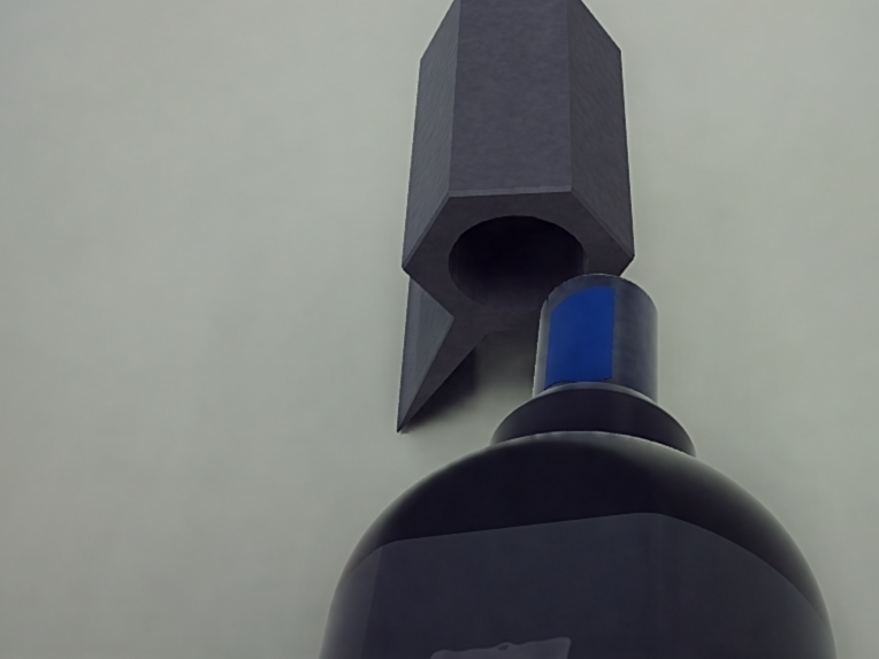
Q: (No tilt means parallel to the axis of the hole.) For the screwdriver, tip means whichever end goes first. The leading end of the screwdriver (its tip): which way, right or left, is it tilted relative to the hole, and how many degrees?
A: Right, 4°

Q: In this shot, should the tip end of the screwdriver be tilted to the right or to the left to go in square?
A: It should be tilted to the left.

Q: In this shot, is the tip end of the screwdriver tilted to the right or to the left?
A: It's tilted to the right.

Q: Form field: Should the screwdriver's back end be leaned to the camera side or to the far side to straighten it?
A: The back end should be leaned 7° to the far side.

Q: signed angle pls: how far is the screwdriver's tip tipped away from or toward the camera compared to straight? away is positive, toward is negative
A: +7°

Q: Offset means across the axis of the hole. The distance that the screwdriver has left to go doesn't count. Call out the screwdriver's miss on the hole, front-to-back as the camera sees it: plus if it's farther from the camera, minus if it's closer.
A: -11.4 mm

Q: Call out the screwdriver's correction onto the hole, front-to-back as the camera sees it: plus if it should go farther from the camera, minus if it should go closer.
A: +11.4 mm

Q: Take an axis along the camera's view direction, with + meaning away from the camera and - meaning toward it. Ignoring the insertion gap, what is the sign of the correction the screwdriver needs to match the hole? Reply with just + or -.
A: +

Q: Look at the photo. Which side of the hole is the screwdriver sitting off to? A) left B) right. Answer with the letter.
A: B

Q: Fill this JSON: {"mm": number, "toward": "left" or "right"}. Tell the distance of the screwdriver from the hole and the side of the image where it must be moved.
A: {"mm": 7.6, "toward": "left"}
